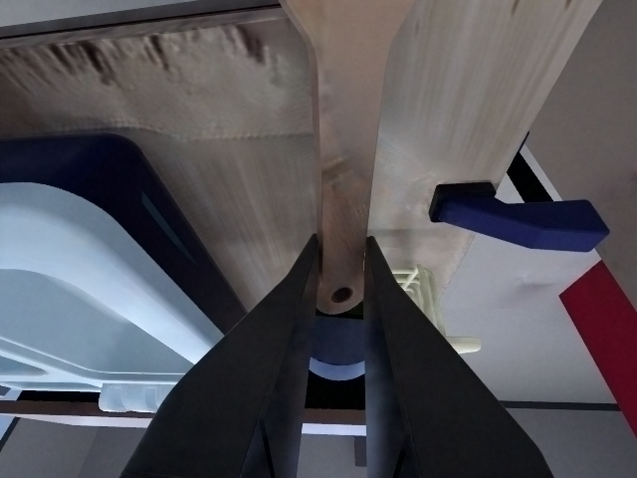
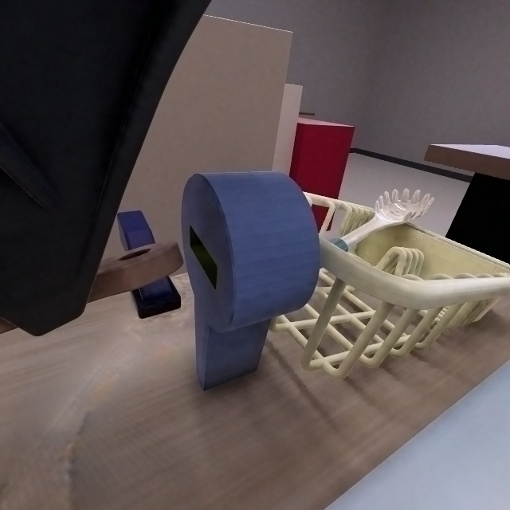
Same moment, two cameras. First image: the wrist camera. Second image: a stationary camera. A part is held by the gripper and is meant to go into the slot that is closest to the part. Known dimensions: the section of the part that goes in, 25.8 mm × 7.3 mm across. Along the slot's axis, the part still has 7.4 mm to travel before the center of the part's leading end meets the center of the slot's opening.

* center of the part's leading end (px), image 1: (338,307)
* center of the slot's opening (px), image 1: (339,308)
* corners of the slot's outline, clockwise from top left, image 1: (312,298), (367,302), (367,319), (310,315)
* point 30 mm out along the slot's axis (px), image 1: (340,277)
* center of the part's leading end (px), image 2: (180,251)
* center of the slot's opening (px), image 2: (201,255)
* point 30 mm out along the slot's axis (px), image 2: (103,271)
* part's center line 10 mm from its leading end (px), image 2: (149,261)
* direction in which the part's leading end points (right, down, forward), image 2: [0.88, -0.33, 0.33]
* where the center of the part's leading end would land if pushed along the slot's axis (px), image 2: (202,248)
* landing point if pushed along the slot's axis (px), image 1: (338,313)

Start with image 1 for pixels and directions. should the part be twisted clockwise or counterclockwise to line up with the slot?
clockwise

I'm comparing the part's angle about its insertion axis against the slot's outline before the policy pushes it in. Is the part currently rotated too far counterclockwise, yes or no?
Yes.

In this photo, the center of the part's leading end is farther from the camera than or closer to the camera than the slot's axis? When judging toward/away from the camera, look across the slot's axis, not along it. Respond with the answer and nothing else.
closer

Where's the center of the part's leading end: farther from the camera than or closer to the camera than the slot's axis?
closer

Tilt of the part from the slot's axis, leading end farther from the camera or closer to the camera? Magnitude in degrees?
12° closer

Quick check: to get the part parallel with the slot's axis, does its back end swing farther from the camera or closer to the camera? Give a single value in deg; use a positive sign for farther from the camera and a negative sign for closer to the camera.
-12

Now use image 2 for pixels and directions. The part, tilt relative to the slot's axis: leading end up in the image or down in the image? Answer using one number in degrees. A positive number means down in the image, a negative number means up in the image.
-10

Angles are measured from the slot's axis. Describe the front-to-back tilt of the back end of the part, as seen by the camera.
Leaning away from the camera
